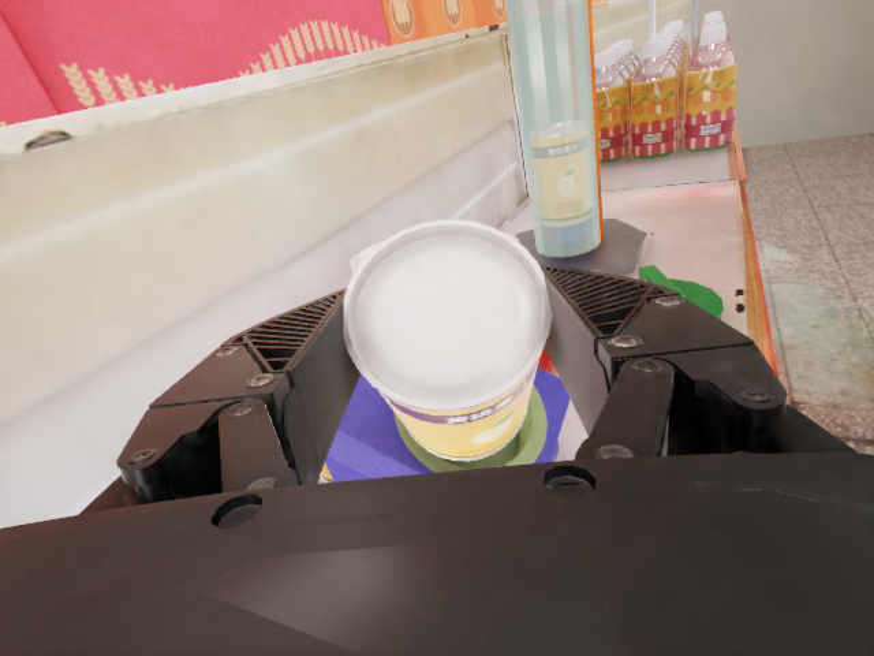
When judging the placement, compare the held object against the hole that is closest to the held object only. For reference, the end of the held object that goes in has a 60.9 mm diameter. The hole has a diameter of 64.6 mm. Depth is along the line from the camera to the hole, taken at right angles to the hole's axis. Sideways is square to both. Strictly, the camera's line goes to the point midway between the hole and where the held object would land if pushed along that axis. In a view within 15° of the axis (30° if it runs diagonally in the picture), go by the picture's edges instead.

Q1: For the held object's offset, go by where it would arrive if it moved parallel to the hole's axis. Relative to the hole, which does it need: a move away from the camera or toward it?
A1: away
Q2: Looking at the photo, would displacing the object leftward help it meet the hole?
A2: No
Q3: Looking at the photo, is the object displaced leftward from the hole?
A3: Yes
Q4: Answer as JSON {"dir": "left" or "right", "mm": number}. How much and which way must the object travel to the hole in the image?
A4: {"dir": "right", "mm": 6.6}
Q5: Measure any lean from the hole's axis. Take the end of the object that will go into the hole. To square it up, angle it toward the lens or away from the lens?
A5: Toward the lens
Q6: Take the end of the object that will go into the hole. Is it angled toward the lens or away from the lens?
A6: Away from the lens
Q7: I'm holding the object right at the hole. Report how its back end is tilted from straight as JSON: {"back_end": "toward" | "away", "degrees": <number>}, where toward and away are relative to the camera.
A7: {"back_end": "toward", "degrees": 20}
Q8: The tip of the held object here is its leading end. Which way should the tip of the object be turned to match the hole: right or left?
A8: Left
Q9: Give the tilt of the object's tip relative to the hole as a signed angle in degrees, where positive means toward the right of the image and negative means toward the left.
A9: +8°
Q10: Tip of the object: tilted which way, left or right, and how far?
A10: 8° to the right
